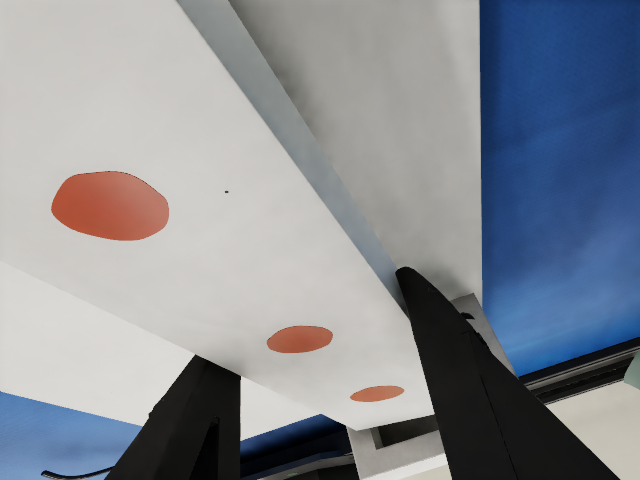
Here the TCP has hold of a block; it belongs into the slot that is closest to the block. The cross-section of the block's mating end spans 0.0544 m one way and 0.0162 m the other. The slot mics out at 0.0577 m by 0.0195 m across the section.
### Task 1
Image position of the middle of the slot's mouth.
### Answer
[427, 409]
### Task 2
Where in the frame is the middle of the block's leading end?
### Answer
[408, 401]
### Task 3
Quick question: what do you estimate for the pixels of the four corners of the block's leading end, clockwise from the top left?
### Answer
[351, 396], [461, 370], [472, 406], [356, 431]
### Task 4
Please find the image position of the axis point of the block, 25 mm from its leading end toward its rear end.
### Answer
[392, 387]
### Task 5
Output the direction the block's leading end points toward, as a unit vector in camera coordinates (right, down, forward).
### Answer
[0.43, 0.51, 0.75]
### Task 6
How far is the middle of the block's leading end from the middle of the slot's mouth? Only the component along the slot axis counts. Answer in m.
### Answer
Hard to tell when looking along the axis: about 0.001 to 0.024 m. A side view would help.
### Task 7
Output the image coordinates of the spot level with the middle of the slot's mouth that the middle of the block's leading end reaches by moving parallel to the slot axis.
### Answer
[410, 404]
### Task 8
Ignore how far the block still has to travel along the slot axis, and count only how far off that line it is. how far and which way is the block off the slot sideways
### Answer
8 mm left
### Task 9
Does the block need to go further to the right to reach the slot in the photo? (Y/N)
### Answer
Y
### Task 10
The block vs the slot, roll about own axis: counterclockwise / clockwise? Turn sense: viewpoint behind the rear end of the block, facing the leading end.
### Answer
clockwise
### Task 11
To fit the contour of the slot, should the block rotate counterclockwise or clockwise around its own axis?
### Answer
counterclockwise
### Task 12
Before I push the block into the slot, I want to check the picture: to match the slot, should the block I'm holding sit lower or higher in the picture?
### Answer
lower
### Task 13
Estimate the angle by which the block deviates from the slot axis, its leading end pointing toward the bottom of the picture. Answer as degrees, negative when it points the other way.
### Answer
+1
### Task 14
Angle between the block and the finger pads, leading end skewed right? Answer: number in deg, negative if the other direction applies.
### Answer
-1
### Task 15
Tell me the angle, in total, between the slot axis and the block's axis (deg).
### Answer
8°
